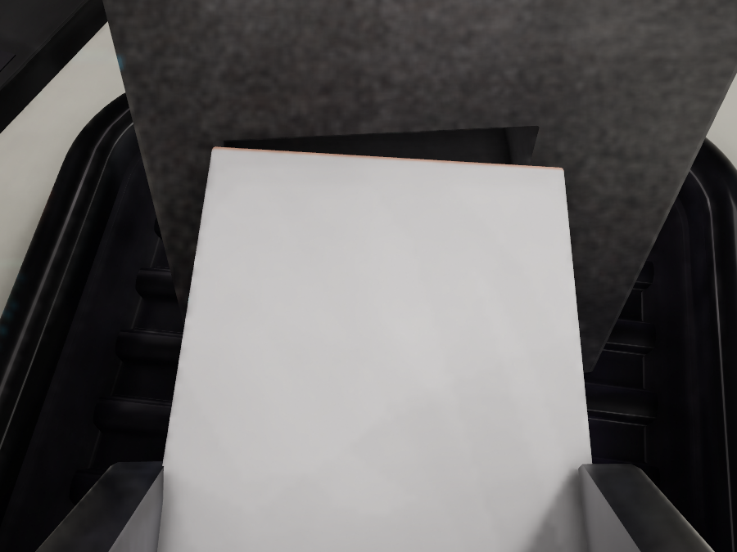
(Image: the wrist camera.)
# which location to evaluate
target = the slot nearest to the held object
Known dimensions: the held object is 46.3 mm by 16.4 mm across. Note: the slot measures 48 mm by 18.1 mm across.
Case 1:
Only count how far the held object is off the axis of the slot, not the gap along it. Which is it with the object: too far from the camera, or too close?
Too close to the camera, 10 mm.
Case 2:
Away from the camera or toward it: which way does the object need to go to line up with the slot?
away
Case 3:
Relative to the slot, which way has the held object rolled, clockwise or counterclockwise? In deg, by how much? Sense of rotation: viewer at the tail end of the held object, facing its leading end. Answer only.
1° clockwise
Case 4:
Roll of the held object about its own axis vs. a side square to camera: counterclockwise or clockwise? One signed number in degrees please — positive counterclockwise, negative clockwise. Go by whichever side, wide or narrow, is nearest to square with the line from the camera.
-3
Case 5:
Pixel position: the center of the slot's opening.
(375, 172)
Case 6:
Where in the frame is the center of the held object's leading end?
(383, 192)
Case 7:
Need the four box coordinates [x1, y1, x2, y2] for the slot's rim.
[212, 125, 539, 215]
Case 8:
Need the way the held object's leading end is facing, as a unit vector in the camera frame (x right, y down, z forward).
[0.05, -0.84, 0.55]
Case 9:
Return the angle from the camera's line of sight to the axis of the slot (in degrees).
51
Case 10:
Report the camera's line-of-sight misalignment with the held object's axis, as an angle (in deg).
53
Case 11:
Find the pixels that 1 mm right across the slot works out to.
6.5
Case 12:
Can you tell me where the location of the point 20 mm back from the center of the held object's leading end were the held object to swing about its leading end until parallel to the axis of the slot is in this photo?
(398, 317)
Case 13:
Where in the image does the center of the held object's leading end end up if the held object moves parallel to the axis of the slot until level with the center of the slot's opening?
(376, 128)
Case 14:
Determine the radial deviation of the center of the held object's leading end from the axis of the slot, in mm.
10
